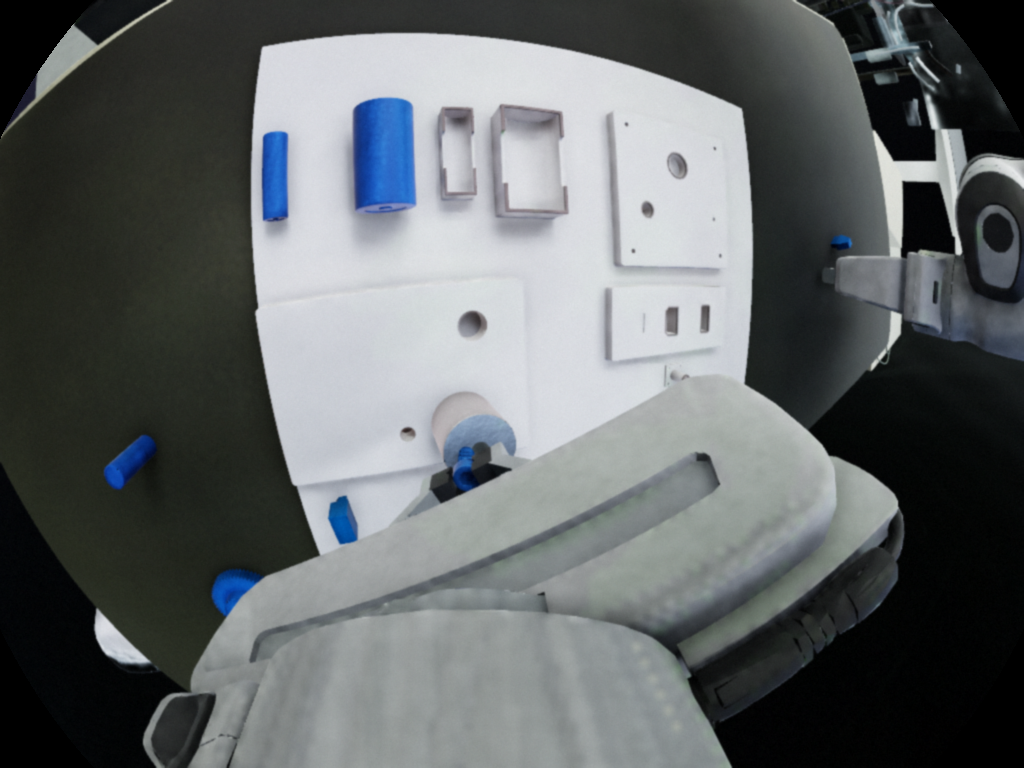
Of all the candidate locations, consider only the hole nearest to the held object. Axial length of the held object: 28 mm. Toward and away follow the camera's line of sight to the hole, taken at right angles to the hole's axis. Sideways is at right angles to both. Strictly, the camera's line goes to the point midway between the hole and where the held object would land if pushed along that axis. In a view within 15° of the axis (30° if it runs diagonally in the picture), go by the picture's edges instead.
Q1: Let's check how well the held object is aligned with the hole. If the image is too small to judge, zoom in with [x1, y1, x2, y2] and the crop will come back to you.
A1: [420, 410, 520, 510]
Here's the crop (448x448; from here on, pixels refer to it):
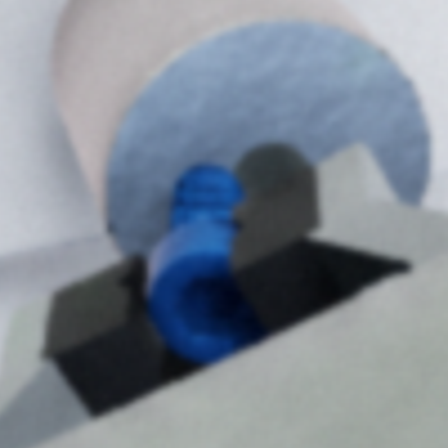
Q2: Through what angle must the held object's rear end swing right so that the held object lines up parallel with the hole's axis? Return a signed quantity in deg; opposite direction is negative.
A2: 10
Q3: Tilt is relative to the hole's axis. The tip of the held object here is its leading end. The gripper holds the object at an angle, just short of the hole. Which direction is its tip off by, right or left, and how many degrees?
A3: Right, 10 degrees
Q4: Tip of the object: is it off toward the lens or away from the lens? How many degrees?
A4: Away from the lens, 8°
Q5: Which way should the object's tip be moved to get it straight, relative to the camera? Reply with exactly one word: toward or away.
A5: toward
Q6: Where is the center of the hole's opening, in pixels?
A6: [271, 178]
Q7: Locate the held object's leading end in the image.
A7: [208, 196]
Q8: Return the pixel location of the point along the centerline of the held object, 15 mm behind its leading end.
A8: [210, 253]
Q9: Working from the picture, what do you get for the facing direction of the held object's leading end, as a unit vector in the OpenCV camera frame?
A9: [-0.12, -0.23, 0.97]
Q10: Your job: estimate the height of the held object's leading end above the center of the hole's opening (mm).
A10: 1.1
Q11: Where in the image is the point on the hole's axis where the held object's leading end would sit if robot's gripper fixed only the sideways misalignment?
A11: [274, 182]
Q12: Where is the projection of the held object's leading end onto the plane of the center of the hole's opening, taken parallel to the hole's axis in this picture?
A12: [206, 191]
